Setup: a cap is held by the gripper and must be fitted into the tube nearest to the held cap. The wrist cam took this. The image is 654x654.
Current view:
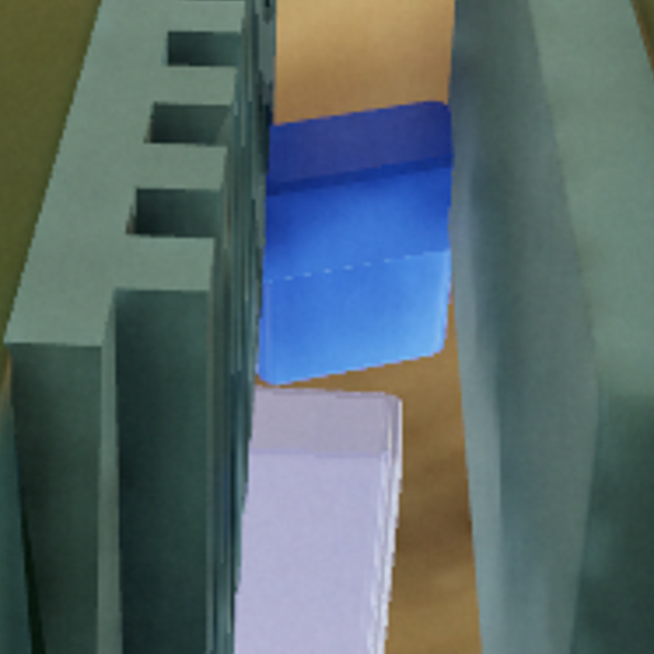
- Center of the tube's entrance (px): [298, 421]
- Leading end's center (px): [345, 348]
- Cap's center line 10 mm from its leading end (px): [353, 187]
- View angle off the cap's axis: 46 deg
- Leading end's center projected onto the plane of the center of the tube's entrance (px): [340, 431]
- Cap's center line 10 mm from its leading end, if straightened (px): [355, 188]

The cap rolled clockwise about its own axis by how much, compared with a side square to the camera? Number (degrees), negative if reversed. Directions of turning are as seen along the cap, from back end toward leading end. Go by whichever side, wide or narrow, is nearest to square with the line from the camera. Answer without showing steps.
-19

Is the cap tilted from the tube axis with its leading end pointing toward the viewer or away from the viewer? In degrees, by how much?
Toward, 1 deg

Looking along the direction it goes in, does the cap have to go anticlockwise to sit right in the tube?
No

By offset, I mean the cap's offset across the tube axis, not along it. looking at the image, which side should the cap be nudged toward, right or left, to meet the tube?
left

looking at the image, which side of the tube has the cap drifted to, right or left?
right
